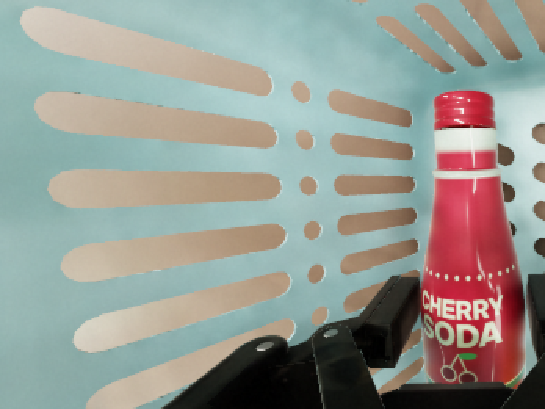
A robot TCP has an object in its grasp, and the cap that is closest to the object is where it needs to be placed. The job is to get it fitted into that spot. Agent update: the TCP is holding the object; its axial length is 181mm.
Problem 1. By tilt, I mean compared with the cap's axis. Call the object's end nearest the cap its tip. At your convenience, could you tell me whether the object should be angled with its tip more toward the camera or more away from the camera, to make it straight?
Away
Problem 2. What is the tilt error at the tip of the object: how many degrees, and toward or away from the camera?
7° toward the camera
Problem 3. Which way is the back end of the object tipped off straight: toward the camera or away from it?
The back end is tipped away from the camera.
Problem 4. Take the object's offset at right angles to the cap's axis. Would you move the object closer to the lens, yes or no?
No
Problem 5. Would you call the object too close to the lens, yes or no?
Yes
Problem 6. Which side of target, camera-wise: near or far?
Near.
